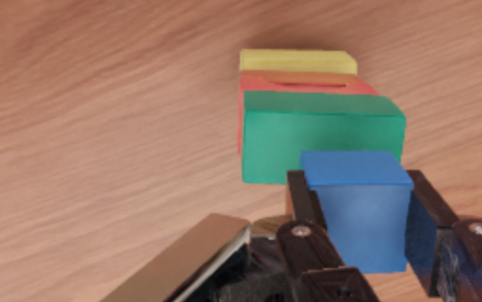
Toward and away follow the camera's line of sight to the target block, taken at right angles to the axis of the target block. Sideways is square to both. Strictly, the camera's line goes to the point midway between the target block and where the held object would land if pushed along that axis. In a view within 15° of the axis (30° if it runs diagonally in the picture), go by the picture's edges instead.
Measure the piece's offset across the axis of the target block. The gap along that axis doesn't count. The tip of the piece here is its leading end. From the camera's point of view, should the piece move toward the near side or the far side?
Toward the near side.

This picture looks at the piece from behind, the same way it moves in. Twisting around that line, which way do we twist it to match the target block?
Clockwise.

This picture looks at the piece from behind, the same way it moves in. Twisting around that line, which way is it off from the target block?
Counterclockwise.

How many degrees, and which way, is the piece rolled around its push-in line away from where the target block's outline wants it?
3° counterclockwise.
